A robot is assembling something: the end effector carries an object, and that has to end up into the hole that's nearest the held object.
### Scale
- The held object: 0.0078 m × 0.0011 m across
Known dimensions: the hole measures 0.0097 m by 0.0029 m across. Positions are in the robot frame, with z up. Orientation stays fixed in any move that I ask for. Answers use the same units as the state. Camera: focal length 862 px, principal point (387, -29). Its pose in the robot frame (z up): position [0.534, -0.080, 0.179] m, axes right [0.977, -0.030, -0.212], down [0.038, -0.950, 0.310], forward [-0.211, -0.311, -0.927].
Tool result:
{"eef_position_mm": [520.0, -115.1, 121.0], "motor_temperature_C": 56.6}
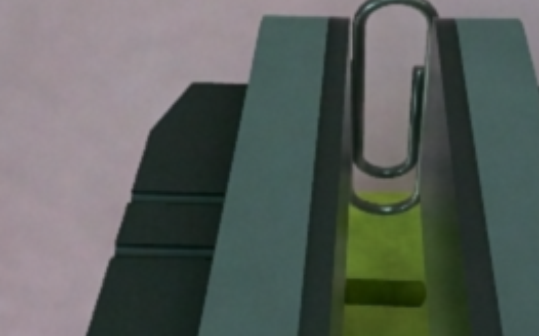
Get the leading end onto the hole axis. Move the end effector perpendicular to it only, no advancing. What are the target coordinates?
[518.4, -116.4, 123.8]
